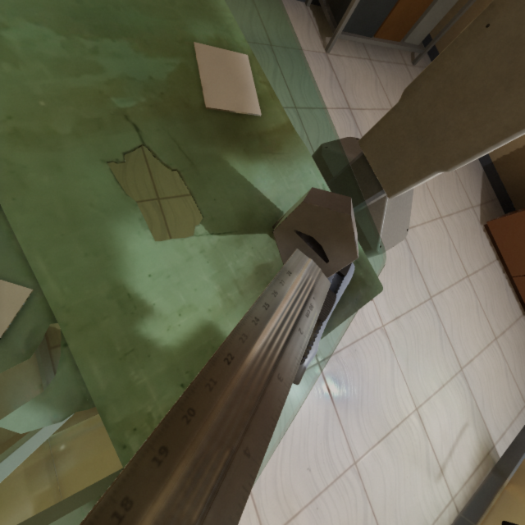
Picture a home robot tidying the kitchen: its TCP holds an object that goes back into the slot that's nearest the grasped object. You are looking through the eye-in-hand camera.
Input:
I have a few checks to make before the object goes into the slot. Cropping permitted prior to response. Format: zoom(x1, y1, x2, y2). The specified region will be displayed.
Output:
zoom(110, 180, 380, 450)
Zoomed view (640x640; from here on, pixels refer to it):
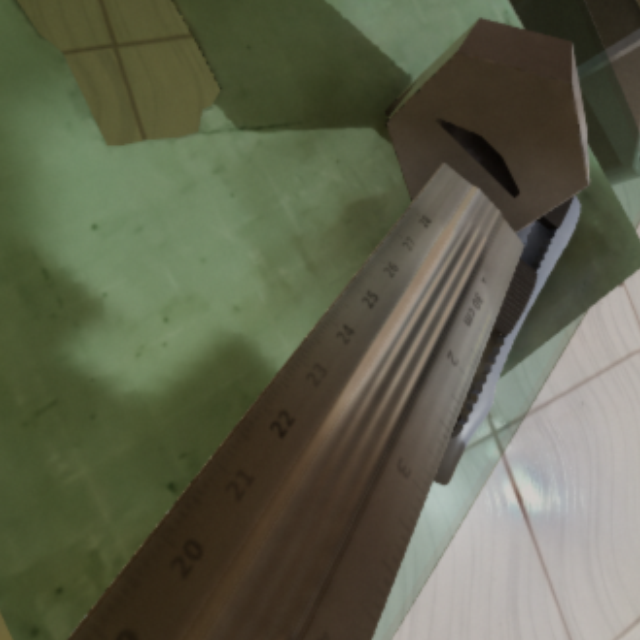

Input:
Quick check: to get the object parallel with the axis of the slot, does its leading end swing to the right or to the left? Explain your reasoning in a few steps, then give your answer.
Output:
Leading end at (486, 203)
50 mm back along its center line: (420, 321)
If it were straight, that would be at (452, 331)
The difference has a component of 33.1 px to the left
At about 5.22 px/mm, that's 33.1 / 5.22 = 6.3 mm
Its back end leans asin(6.3 / 50) = 7° that way, so its leading end points to the right
So: Left

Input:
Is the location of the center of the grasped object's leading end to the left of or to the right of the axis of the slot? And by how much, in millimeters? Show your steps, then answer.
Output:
Leading end at (486, 203), slot at (483, 153)
Gap along the axis ≈ 27.6 mm
Pushed straight in, it lands at (498, 159)
Its miss has a component of 15.5 px to the right
Scale that way ≈ 3.27 px/mm
Offset = 15.5 / 3.27 = 4.7 mm
So: Right, 4.7 mm

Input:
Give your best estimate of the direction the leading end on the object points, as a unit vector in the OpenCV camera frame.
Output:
[0.44, -0.46, 0.77]

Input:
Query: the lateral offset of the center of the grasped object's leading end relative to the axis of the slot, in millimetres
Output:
4.8 mm
